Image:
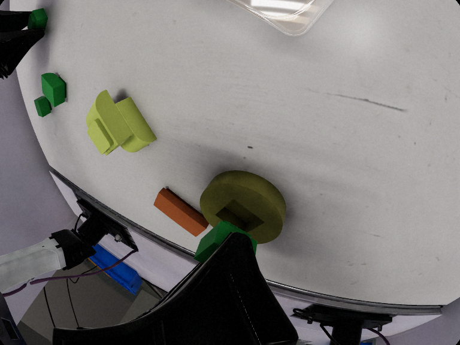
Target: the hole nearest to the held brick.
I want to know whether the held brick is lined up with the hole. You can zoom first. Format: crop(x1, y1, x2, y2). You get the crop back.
crop(190, 170, 290, 270)
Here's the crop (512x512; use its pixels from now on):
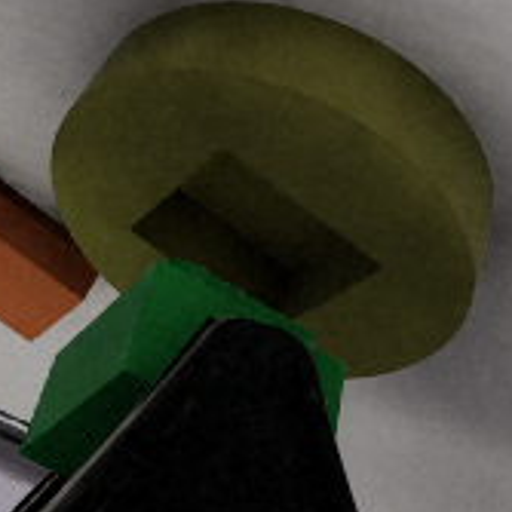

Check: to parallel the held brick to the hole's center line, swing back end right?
No

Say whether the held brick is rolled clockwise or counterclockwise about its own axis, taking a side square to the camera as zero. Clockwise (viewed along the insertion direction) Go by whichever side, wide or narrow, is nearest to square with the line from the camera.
Clockwise

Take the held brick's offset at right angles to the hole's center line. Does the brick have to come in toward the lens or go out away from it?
out

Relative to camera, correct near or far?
Far

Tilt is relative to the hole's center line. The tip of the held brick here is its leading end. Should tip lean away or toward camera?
toward

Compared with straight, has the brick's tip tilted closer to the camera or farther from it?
Farther from the camera.

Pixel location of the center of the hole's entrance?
(250, 248)

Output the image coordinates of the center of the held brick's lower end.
(201, 335)

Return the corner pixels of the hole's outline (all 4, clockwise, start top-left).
(128, 229), (223, 147), (384, 267), (272, 332)

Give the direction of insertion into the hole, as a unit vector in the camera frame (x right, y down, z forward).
[0.37, -0.57, 0.73]

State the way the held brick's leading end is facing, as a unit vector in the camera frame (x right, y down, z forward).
[0.19, -0.54, 0.82]

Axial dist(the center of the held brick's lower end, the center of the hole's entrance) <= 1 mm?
No

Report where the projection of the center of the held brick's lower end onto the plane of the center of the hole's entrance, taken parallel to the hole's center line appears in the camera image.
(252, 230)

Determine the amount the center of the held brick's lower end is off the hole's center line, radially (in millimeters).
4.8 mm

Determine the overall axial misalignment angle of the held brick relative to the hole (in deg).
11°
